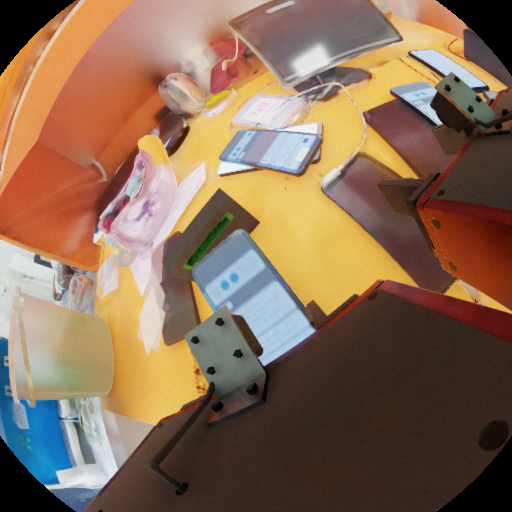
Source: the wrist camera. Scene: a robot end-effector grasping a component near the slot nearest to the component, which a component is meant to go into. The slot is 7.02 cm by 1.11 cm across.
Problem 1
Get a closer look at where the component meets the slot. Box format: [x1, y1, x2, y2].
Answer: [100, 160, 330, 390]
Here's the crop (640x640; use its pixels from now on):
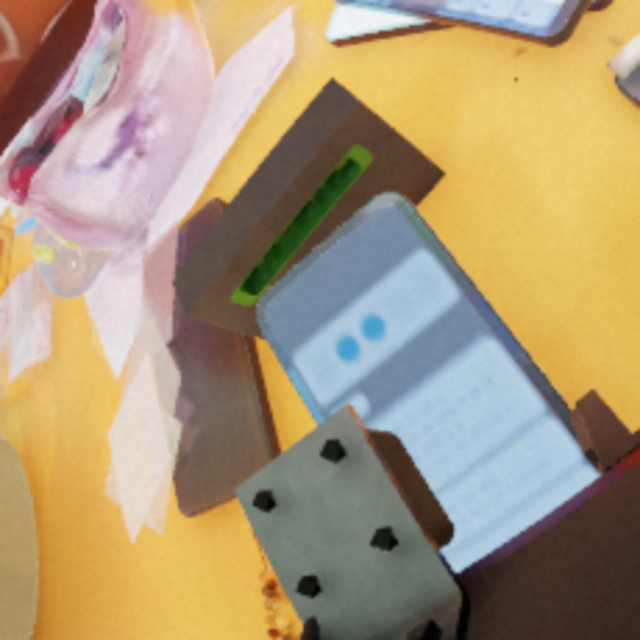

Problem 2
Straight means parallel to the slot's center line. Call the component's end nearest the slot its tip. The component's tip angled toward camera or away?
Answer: toward

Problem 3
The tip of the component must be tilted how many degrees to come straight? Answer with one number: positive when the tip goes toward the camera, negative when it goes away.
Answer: -13.9°

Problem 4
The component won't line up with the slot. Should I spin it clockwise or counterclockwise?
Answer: Spin it 5.7° counterclockwise.

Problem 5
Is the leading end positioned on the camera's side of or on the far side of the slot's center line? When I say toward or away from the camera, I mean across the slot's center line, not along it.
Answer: camera's side

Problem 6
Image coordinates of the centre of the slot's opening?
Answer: (299, 229)

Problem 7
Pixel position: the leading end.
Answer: (322, 248)

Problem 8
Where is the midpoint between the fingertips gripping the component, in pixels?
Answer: (502, 513)

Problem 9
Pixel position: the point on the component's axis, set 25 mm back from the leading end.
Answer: (359, 304)

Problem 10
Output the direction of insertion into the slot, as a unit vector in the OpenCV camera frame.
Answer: [-0.56, -0.61, 0.56]

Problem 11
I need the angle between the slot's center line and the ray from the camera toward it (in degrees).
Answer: 45.0

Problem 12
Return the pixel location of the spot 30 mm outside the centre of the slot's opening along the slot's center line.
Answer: (333, 276)

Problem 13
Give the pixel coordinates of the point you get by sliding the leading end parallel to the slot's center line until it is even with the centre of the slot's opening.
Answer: (287, 200)
